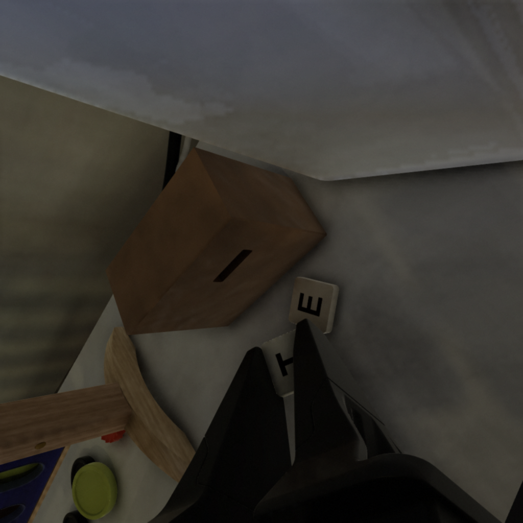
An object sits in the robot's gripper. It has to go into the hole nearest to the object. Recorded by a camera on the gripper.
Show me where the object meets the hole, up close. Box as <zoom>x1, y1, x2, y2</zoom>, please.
<zoom>170, 190, 350, 370</zoom>
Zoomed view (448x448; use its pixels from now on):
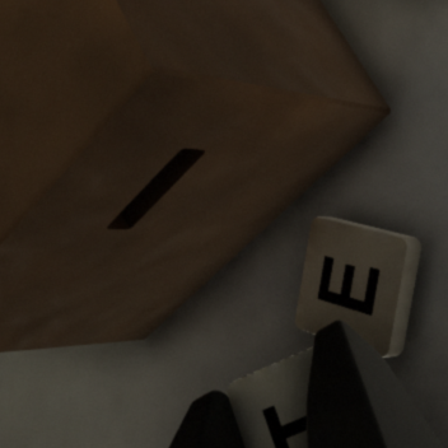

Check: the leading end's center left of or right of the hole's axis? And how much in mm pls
Right, 6.1 mm

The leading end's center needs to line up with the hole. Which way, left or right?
Left

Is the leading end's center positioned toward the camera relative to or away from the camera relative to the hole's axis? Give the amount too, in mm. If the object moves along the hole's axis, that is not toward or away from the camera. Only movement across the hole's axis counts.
Away, 6.1 mm

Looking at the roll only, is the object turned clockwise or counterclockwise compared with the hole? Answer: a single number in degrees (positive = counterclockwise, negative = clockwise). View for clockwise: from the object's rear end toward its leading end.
-28

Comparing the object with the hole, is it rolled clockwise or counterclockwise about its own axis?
Clockwise

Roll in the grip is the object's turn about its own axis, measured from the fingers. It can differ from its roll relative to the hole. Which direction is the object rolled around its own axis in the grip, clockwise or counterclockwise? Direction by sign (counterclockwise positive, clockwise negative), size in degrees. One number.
-18

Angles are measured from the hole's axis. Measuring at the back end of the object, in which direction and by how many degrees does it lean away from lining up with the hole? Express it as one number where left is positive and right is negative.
+7°

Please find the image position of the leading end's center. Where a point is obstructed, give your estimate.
(288, 361)

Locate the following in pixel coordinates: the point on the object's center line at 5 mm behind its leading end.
(300, 393)

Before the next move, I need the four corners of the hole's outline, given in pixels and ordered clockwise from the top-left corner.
(182, 147), (207, 150), (130, 229), (104, 229)

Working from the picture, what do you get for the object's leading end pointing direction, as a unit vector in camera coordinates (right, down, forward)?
[-0.31, -0.84, 0.45]

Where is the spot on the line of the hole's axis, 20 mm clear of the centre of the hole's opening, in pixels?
(211, 303)

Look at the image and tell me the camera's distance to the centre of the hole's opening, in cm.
15.7 cm

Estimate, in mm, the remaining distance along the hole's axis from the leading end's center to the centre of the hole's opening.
30.8 mm

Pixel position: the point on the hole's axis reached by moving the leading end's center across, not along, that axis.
(244, 370)

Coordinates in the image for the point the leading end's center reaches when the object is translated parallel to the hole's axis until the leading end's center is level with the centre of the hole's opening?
(198, 188)
